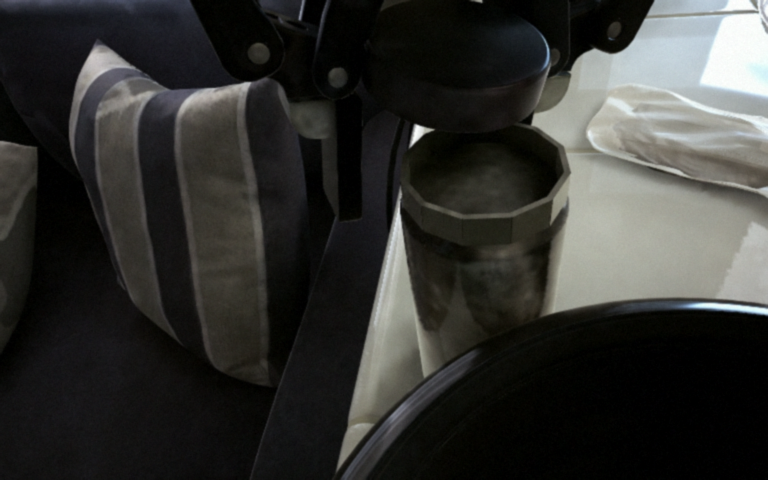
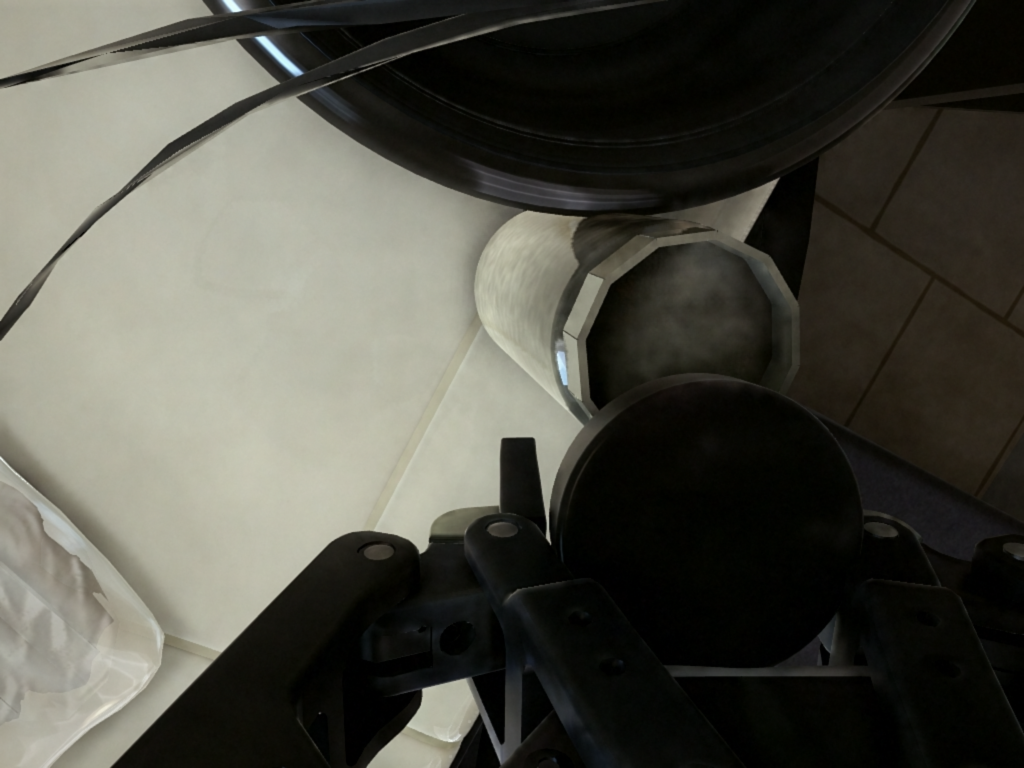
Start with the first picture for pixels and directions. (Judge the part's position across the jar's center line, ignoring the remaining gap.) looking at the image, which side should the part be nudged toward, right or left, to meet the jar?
right
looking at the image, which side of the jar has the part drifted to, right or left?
left
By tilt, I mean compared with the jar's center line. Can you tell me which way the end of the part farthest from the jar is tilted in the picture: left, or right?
Right
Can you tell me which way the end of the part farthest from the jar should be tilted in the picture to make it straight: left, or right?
Left
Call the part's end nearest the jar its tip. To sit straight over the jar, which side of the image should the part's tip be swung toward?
Right
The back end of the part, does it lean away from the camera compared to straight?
No
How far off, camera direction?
22.7 mm too far from the camera.
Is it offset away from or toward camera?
Away
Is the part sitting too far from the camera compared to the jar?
Yes
